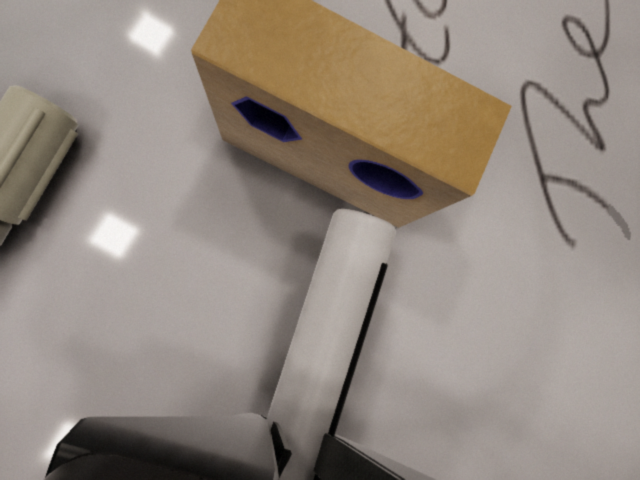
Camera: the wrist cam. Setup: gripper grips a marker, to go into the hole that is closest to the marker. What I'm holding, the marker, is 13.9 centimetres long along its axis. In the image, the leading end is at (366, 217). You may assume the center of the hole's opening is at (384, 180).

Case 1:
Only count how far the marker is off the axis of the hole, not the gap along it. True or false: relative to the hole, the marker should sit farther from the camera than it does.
True
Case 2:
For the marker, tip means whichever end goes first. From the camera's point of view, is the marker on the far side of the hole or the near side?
The near side
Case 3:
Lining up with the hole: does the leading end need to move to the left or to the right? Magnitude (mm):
0.4 mm right
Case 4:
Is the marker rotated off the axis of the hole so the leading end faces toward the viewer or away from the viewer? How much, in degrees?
6 degrees toward
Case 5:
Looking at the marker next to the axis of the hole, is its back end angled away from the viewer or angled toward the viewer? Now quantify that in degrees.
6 degrees away
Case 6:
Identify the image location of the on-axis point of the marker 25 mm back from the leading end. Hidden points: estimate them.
(336, 309)
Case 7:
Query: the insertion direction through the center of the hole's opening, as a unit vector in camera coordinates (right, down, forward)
[0.43, -0.89, 0.15]
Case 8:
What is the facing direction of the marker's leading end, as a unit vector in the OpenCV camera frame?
[0.31, -0.95, 0.05]
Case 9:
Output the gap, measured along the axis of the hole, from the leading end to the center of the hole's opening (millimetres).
11.9
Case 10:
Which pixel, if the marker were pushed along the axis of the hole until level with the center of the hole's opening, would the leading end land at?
(384, 177)
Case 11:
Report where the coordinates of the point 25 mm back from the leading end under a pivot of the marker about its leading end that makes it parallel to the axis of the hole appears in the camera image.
(325, 305)
